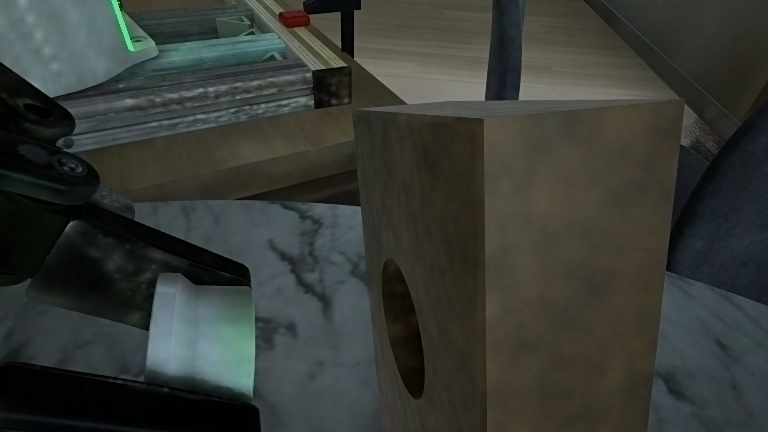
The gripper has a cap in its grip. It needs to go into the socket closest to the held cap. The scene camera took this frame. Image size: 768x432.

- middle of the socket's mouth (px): [400, 326]
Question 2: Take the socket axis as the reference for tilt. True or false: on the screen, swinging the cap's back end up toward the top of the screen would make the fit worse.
True
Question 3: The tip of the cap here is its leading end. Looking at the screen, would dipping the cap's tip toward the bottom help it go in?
No
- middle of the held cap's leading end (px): [245, 357]
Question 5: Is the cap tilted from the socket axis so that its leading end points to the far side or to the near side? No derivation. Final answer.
far side
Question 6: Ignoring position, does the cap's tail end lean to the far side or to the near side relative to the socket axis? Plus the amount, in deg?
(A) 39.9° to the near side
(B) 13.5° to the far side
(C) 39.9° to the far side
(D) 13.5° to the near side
D
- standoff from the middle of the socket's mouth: 33.2 mm
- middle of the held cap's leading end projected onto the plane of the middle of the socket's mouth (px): [399, 325]
